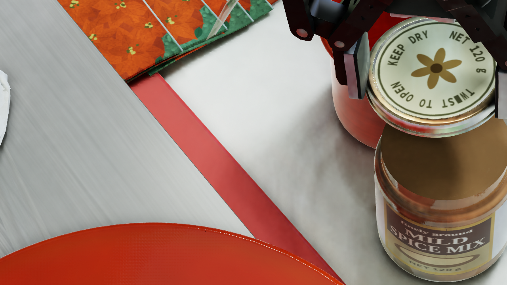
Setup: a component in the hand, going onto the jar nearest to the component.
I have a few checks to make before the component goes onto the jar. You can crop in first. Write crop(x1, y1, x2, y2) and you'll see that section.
crop(237, 0, 507, 270)
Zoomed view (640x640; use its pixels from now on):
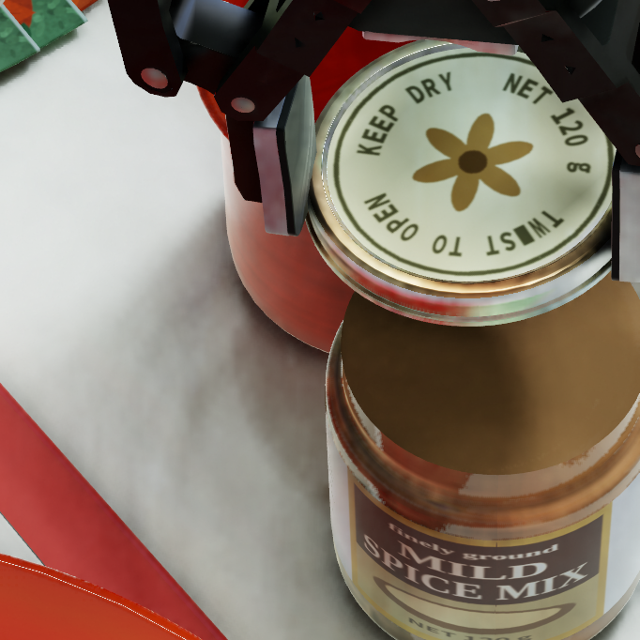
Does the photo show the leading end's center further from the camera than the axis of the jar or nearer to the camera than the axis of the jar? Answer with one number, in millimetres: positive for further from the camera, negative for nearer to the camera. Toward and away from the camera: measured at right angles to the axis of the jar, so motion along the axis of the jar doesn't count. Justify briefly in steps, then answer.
Leading end at (474, 184), jar at (494, 342)
Gap along the axis ≈ 31.0 mm
Pushed straight on, it lands at (473, 265)
Its miss has a component of 76.7 px further from the camera
Scale that way ≈ 3.82 px/mm
Offset = 76.7 / 3.82 = 20.1 mm
Answer: 20.1
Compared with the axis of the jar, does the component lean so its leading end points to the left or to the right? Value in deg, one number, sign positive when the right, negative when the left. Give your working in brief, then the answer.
Leading end at (474, 184)
10 mm back along its center line: (472, 156)
If it were straight, that would be at (474, 157)
The difference has a component of 2.5 px to the left
At about 4.76 px/mm, that's 2.5 / 4.76 = 0.5 mm
Its rear end leans asin(0.5 / 10) = 3° that way, so its leading end points to the right
Answer: 3
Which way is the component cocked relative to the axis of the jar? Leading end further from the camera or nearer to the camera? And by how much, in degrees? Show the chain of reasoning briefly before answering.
If it were straight, the component would be seen about 35° from end-on
It's seen about 37° from end-on
Its rear end leans 37 - 35 = 2° further from the camera, so its leading end points nearer to the camera
Answer: nearer, 2°
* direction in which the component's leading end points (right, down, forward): [0.14, 0.56, 0.82]
